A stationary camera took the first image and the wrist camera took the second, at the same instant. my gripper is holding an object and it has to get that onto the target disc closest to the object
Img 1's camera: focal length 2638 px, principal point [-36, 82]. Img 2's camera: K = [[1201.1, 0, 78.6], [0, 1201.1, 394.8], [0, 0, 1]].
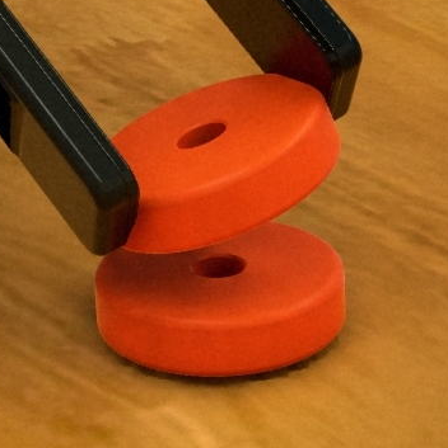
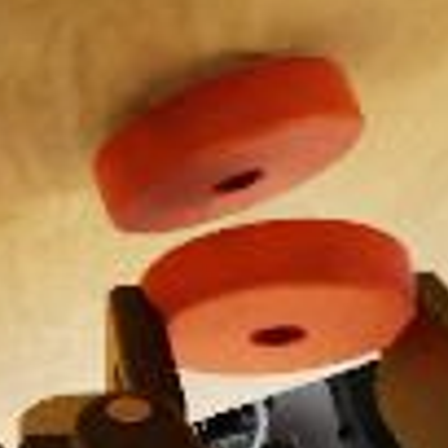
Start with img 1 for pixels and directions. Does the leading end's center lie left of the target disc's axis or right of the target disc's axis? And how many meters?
0.0013 m right
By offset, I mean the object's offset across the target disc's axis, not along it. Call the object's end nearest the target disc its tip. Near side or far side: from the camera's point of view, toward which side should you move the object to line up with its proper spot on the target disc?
Far side
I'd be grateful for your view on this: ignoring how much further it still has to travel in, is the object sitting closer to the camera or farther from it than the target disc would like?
closer
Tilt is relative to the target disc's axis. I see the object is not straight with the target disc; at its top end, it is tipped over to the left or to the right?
It is tipped to the left.
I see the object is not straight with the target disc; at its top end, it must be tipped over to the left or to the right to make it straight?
It must be tipped to the right.
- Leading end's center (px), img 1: [223, 189]
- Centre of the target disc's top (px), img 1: [218, 265]
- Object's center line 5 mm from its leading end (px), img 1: [211, 160]
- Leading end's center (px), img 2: [271, 272]
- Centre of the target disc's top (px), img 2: [238, 182]
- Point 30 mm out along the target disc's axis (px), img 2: [314, 383]
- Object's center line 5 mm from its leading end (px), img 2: [275, 305]
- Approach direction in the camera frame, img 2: [-0.33, -0.94, 0.13]
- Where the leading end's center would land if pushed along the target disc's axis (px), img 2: [239, 186]
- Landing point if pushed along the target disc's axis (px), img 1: [227, 269]
